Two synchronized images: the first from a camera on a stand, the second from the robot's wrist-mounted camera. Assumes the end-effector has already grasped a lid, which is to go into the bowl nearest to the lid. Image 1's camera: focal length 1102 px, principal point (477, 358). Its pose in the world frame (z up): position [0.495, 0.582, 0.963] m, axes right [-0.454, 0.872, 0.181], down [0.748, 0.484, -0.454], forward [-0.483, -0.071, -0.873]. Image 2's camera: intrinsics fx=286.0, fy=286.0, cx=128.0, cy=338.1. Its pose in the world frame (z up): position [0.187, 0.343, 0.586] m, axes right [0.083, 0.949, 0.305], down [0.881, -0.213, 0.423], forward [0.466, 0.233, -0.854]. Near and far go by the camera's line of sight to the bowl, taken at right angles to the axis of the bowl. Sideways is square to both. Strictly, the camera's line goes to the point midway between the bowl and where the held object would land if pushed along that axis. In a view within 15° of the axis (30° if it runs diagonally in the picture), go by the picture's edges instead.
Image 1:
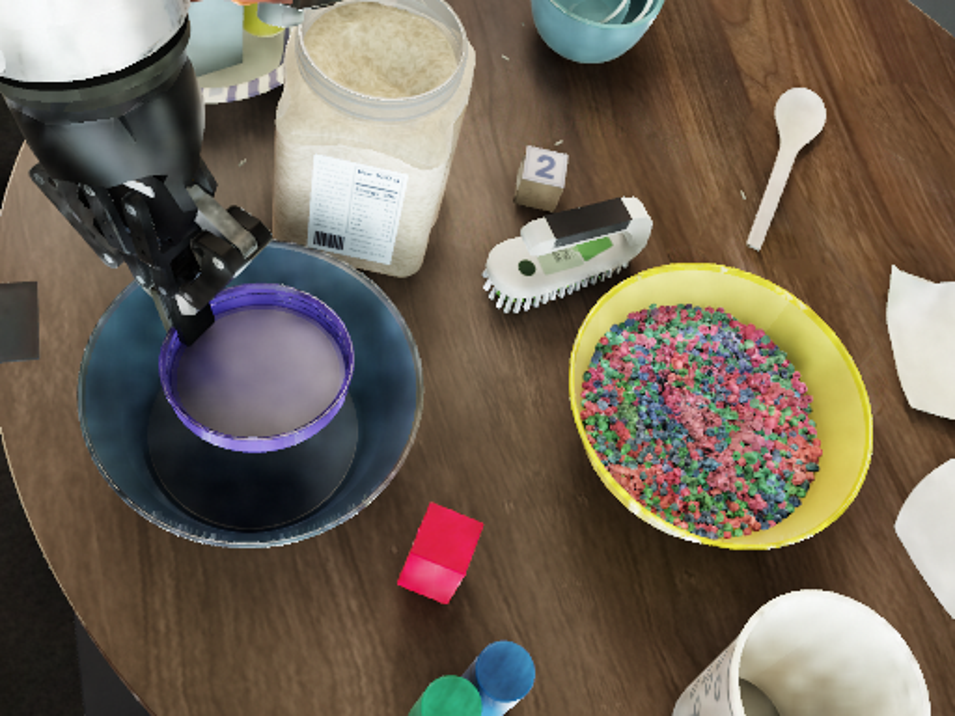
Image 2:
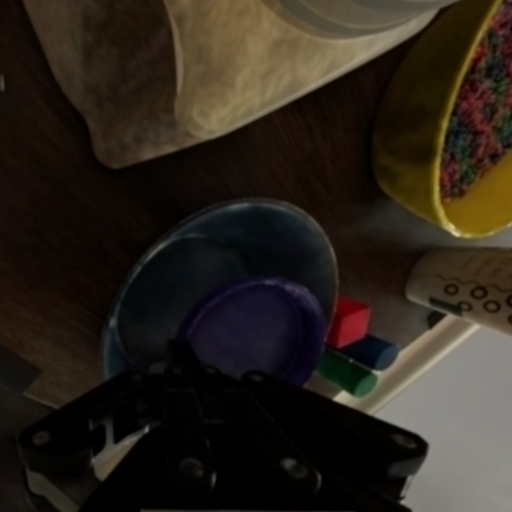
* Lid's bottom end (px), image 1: (259, 375)
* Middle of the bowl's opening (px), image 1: (254, 383)
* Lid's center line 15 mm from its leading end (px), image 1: (257, 358)
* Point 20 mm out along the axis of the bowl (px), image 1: (254, 366)
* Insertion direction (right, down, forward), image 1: [-0.18, 0.45, 0.87]
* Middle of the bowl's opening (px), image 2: (227, 344)
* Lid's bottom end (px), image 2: (238, 347)
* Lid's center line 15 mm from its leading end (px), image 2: (252, 358)
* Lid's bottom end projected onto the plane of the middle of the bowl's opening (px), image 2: (230, 341)
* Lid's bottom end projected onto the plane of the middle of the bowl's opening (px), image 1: (259, 383)
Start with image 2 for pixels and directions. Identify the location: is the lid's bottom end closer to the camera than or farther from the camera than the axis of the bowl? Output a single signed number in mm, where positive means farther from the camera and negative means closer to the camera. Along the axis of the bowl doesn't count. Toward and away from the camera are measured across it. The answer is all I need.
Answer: 0.5
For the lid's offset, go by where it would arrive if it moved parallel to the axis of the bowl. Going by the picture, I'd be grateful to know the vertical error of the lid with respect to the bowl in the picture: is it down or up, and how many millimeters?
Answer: Up, 2.6 mm
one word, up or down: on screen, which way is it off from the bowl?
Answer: up
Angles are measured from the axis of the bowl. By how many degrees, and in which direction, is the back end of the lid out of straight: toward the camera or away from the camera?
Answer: 8°, toward the camera
